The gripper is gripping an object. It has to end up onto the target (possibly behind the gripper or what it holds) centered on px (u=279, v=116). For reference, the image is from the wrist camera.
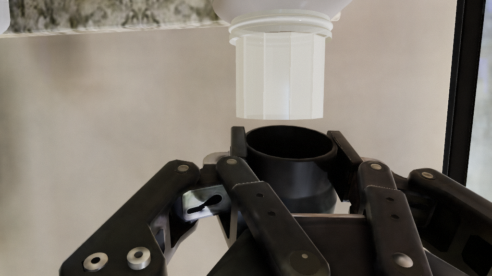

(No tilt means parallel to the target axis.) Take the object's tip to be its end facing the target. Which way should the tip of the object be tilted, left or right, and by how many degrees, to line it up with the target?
Left, 2.9 degrees
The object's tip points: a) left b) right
b
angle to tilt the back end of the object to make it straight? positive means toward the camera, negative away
+14.2°
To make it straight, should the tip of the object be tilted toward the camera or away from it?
The tip should be tilted 14.2° away from the camera.
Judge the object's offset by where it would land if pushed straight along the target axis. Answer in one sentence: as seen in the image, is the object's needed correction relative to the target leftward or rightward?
Its needed correction is leftward.
